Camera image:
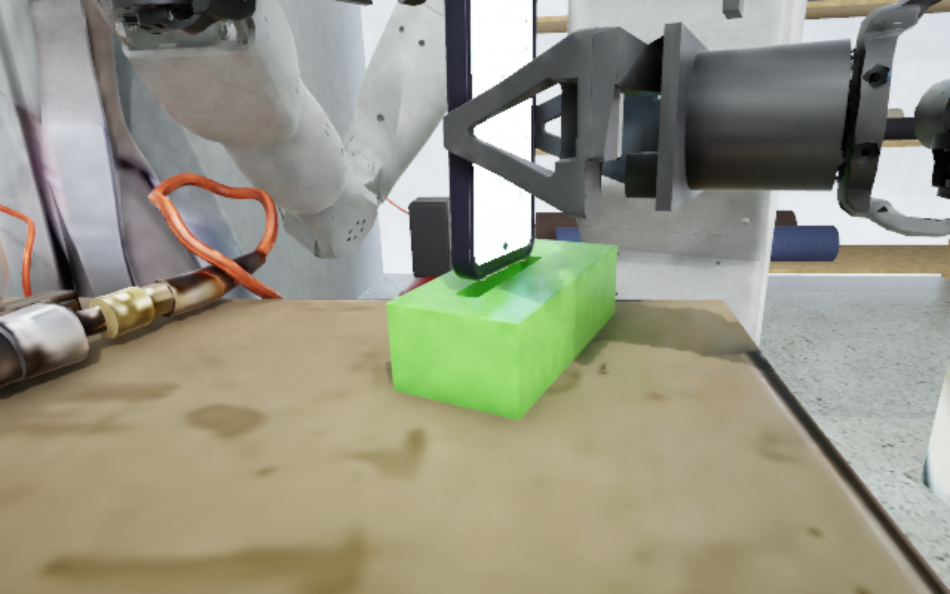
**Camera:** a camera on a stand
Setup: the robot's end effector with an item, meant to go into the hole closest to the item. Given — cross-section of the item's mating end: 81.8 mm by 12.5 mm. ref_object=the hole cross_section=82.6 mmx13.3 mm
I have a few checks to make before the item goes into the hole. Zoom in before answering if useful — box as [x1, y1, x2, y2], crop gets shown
[250, 0, 680, 430]
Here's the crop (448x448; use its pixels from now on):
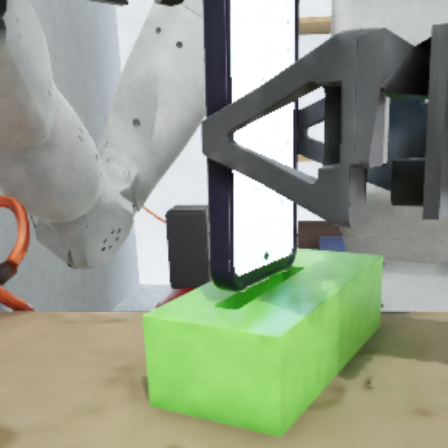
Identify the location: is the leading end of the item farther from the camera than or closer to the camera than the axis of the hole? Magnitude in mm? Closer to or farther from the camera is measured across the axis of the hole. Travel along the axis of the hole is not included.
Unclear from this view: probably between 7.0 mm closer and 5.0 mm farther. A closer look or another angle would help.
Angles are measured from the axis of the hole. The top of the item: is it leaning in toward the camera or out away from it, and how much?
Out away from the camera, 3 degrees
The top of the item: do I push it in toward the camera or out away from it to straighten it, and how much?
In toward the camera, 3 degrees
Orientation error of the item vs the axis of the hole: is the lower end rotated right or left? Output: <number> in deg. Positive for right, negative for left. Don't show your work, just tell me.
-1
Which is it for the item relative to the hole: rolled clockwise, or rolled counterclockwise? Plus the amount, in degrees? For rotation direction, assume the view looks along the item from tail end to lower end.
1° counterclockwise
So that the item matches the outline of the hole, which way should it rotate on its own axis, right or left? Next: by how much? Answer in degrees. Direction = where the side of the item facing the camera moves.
1° left
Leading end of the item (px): (257, 279)
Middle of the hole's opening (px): (263, 285)
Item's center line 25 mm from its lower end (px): (257, 231)
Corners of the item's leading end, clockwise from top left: (216, 292), (274, 267), (293, 268), (237, 295)
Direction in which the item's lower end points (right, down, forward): [0.02, 0.97, 0.26]
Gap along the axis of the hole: 2.6 mm
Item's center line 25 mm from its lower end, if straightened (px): (256, 232)
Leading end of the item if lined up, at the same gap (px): (263, 280)
